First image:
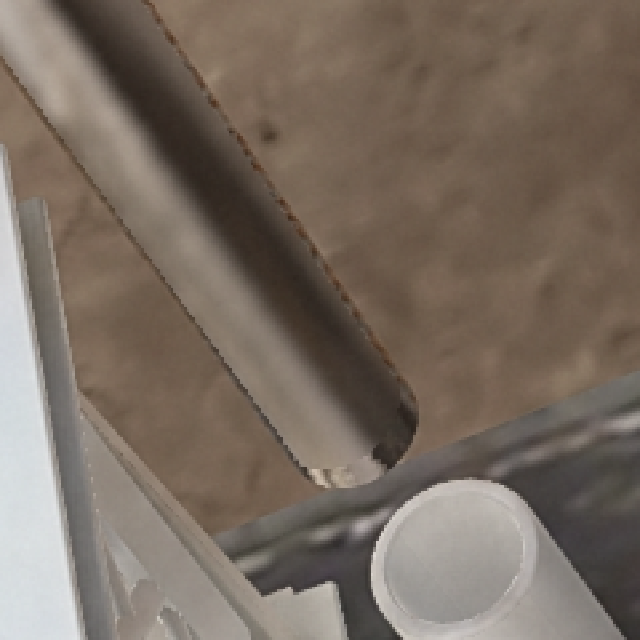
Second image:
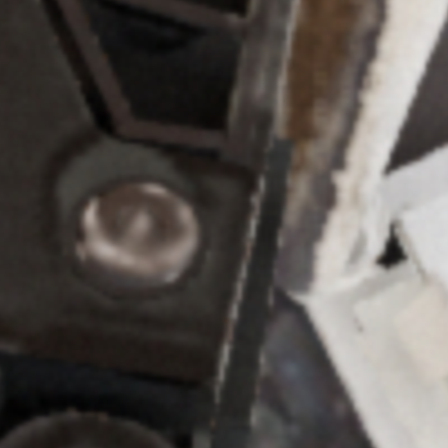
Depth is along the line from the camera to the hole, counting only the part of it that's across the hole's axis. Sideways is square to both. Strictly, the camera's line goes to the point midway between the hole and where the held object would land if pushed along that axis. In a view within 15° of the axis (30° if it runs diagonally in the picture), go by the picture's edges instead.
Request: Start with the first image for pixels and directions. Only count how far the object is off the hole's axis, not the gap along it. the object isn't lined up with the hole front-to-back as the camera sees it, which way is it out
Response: back, away from the camera
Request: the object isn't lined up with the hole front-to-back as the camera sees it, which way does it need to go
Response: forward, toward the camera
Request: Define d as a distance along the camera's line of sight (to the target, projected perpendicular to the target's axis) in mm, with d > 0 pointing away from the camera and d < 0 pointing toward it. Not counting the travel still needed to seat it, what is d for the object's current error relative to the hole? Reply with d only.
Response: 9.2
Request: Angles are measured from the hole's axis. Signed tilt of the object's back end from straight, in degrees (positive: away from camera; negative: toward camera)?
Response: -2°
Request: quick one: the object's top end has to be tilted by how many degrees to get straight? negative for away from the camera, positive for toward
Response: -2°
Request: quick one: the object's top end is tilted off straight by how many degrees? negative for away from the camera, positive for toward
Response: +2°
